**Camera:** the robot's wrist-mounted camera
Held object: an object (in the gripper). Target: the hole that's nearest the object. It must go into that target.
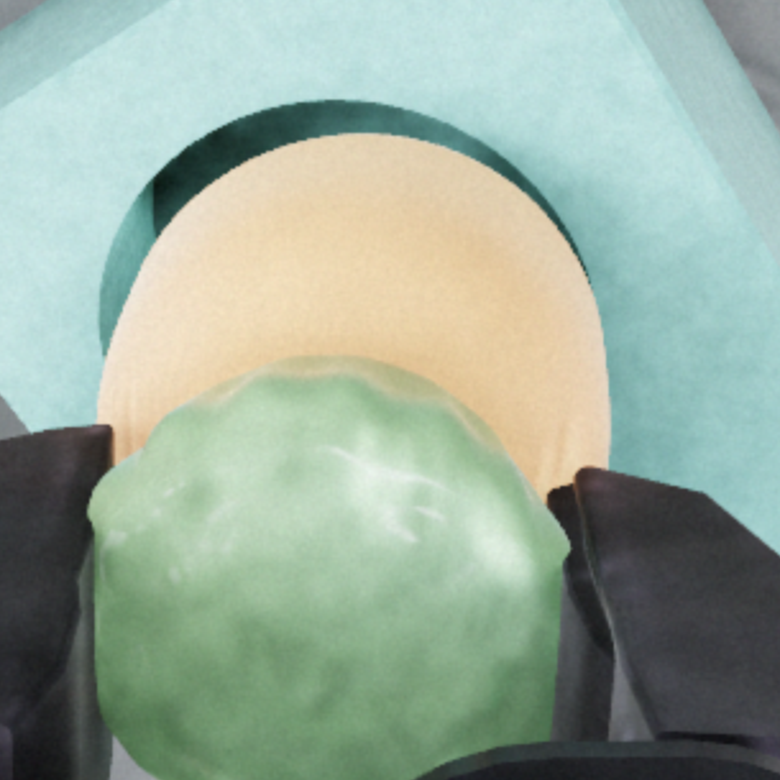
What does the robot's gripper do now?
Tilt the object's back end 3° away from the camera, pivoting on its leading end. Move the object 2 mm left and 1 mm away from the camera. Then slide it straight in.
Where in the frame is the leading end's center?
(364, 362)
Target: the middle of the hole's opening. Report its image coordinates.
(347, 341)
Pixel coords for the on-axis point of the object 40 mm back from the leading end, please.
(318, 639)
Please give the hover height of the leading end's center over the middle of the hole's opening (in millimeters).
5 mm
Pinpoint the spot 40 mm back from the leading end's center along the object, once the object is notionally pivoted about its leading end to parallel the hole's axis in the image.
(292, 665)
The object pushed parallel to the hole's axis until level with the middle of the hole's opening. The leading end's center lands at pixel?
(371, 333)
